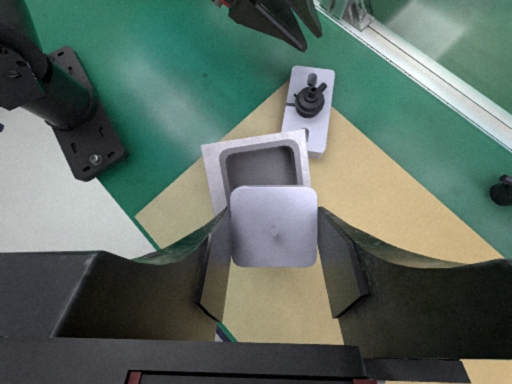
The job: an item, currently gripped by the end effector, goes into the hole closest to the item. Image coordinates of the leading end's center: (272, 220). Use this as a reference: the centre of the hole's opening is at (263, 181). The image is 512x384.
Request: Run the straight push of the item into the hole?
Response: No. Tilt the item's back end 2° right and 6° toward the bottom of the picture, pivoting on its leading end. Twist it 8° counterclockwise, as seen from its back end. Move the item 6 mm left and 25 mm toward the top of the picture. Then guide it straight in.
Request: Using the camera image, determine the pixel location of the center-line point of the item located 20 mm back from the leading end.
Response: (273, 227)
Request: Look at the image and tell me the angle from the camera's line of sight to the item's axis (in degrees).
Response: 12
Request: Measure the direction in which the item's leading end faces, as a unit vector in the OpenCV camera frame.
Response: [0.04, -0.08, 1.00]
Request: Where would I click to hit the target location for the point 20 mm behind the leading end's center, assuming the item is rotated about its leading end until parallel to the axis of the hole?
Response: (274, 230)
